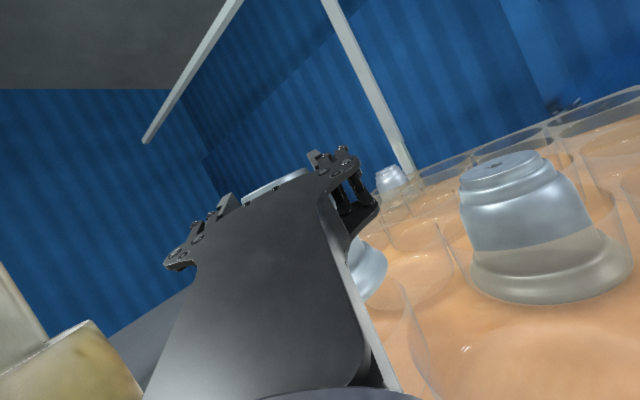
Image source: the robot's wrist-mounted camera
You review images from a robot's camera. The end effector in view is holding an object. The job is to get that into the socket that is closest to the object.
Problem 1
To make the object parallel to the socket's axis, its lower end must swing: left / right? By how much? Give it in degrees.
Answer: right, 0.1 degrees
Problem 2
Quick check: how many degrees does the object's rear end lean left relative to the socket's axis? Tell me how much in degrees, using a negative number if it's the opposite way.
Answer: -0.1
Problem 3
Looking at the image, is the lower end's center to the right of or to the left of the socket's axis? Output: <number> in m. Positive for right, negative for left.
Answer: 0.005
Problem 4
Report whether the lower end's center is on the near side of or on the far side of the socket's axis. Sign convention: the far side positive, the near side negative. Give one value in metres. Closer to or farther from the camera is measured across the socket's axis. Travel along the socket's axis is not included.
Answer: 0.007
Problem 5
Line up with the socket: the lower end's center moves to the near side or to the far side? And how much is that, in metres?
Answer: near side, 0.007 m
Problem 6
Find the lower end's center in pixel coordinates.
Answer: (327, 287)
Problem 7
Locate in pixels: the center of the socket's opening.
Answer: (334, 315)
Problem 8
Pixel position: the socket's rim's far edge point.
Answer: (321, 289)
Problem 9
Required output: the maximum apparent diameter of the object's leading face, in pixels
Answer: 136 px
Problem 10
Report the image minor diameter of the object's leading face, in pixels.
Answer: 56 px
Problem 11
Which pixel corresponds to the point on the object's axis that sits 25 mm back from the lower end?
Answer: (311, 256)
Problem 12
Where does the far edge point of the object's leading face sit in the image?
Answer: (317, 269)
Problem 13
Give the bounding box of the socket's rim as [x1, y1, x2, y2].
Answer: [266, 273, 405, 382]
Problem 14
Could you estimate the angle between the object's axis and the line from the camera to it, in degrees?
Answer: 67.4 degrees
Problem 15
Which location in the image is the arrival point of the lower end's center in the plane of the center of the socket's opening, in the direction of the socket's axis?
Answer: (337, 307)
